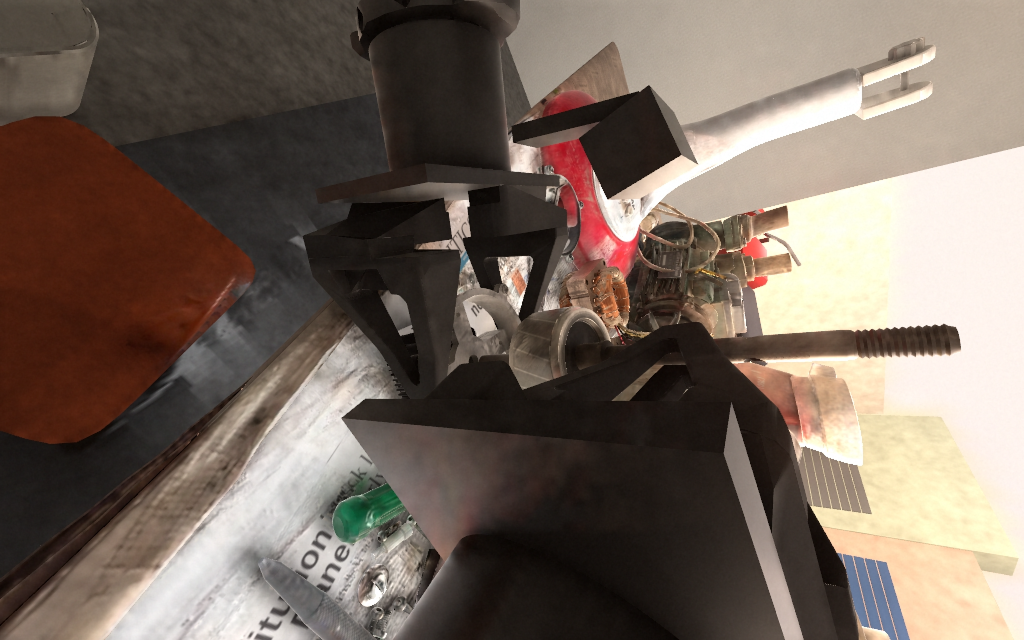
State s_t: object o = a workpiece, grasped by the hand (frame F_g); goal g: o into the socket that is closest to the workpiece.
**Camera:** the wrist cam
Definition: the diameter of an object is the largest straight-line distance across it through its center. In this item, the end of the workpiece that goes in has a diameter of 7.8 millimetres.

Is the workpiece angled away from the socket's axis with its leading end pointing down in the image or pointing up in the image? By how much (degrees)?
0°

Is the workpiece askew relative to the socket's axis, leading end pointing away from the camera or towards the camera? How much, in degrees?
away, 9°

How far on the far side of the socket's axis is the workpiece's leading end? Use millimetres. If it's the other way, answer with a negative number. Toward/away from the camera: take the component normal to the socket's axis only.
+3.7

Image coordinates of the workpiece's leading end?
(484, 362)

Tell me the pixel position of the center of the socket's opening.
(473, 361)

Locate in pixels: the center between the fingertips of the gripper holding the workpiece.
(690, 339)

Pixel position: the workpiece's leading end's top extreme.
(483, 355)

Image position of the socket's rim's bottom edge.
(474, 369)

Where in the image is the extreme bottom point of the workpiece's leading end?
(484, 369)

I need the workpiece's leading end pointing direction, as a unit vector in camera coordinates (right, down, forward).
[-0.71, 0.11, 0.69]

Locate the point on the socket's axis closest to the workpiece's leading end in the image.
(479, 361)

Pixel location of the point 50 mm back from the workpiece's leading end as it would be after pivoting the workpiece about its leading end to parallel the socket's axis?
(564, 357)

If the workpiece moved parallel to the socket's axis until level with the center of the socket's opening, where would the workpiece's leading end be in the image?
(478, 362)
